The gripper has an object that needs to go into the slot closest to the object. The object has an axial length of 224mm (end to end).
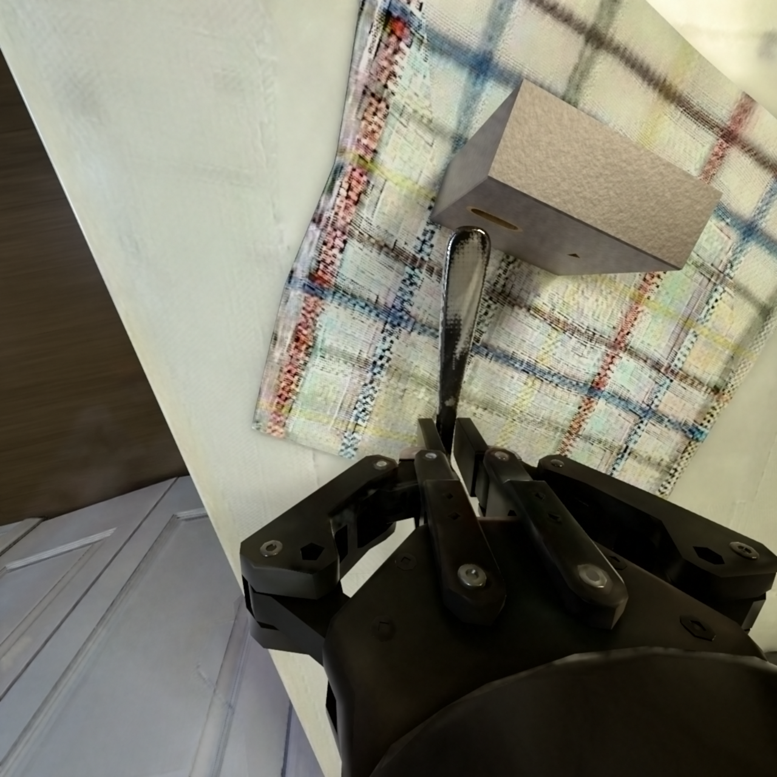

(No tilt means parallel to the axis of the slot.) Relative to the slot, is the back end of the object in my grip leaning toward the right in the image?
Yes
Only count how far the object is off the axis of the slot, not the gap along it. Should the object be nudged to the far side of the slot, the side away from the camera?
No
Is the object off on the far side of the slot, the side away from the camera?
Yes
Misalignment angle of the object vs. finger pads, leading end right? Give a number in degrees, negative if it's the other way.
1
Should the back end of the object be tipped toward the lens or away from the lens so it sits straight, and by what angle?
Toward the lens, 10°
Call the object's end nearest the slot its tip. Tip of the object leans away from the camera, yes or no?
No
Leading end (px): (471, 225)
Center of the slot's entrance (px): (494, 219)
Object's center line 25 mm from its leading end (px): (462, 290)
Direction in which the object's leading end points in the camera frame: [0.06, -0.93, -0.37]
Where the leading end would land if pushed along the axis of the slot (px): (475, 215)
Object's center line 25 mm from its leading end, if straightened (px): (448, 287)
